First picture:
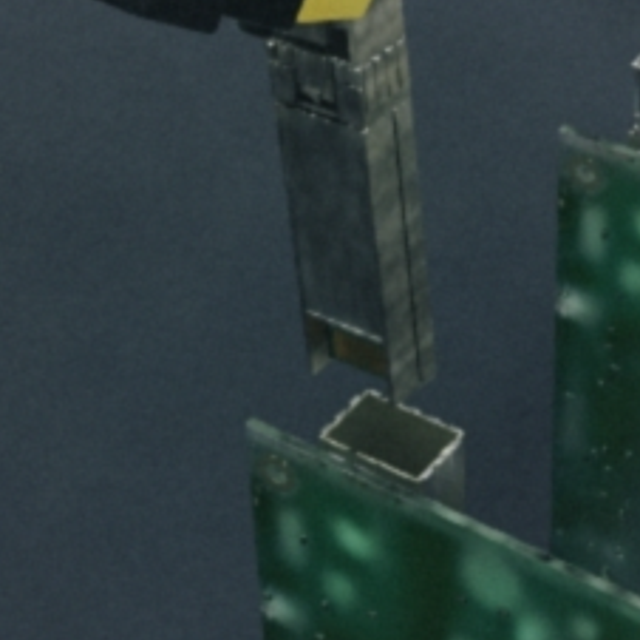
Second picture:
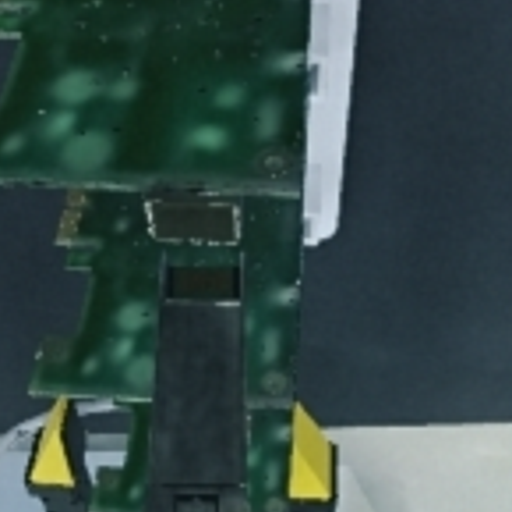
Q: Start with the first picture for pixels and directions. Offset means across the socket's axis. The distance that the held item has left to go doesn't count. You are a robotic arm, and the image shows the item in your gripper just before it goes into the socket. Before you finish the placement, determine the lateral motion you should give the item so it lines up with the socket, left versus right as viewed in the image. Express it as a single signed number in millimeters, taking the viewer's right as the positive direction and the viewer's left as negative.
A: +2.0 mm

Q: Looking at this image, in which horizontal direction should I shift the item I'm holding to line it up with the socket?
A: To the right.

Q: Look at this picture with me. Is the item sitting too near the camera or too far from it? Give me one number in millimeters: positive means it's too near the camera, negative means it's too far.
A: -1.8 mm

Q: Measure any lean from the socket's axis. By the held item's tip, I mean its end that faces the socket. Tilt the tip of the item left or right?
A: Left

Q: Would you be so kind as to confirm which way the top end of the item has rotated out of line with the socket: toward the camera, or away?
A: Away

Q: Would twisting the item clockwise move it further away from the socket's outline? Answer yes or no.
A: Yes

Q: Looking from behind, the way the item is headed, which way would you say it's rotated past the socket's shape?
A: Clockwise.
